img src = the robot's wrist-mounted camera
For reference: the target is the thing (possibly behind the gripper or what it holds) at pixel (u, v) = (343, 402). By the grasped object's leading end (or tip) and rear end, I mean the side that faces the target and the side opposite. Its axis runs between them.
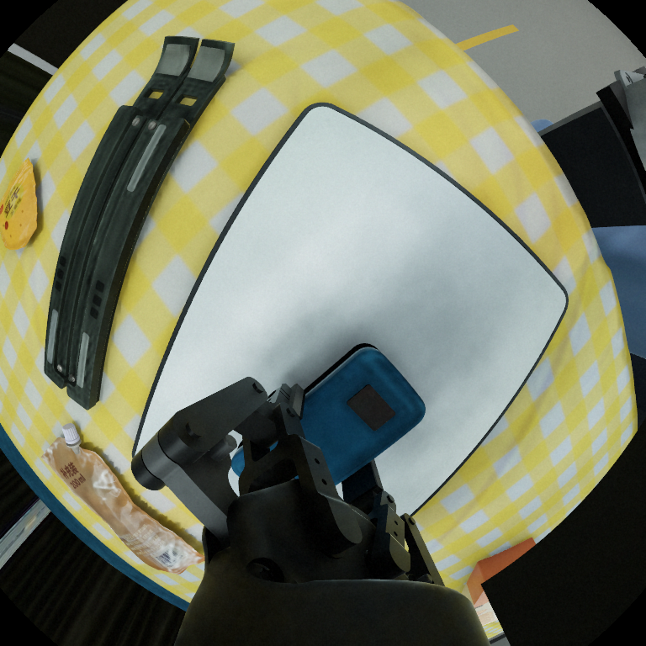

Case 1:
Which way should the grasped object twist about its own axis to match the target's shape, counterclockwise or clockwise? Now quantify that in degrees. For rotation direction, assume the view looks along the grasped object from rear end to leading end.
Counterclockwise, 17°

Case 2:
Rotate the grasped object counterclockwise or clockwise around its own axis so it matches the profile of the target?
Counterclockwise

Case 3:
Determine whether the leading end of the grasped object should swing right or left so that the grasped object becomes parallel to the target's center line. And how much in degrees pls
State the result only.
Right, 1°

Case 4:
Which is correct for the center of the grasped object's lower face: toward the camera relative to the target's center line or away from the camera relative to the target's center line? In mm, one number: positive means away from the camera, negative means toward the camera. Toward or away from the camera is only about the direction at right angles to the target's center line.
13.5

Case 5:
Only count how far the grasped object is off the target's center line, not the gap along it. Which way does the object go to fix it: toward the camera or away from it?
Toward the camera, 13.5 mm.

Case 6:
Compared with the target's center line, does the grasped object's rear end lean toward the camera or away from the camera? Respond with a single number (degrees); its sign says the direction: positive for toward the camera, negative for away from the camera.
4

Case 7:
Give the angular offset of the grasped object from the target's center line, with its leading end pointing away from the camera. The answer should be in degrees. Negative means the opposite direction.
4

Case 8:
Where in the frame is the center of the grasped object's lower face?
(324,426)

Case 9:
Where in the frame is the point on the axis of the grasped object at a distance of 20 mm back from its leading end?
(325,442)

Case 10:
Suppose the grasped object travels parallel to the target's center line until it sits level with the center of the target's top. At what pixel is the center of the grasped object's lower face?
(324,422)
